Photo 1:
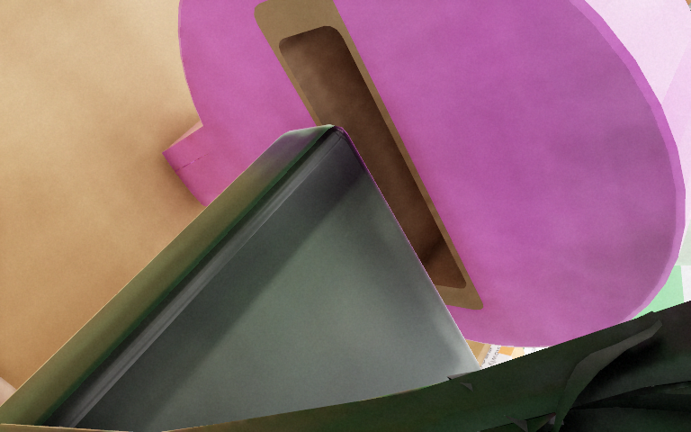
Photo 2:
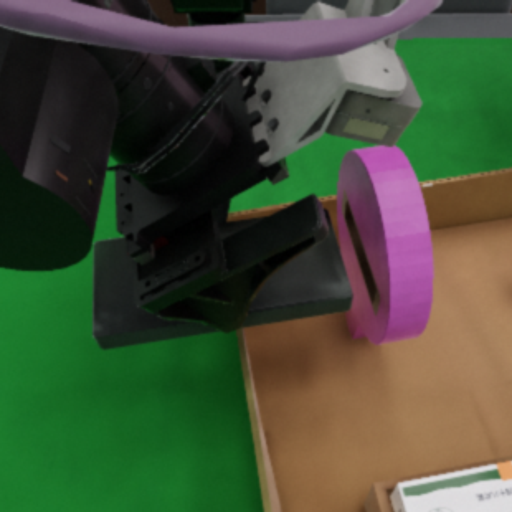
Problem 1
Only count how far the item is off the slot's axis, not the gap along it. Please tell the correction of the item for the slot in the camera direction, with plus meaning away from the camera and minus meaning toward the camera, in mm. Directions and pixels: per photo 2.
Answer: +15.0 mm
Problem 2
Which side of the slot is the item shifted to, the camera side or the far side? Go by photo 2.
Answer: The camera side, 15.0 mm.
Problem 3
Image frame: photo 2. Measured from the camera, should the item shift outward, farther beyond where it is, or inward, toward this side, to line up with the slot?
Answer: Outward
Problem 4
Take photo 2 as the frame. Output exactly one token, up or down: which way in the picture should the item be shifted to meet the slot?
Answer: up
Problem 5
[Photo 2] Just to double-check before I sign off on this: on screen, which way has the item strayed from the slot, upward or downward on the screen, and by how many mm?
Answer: Downward, 2.5 mm
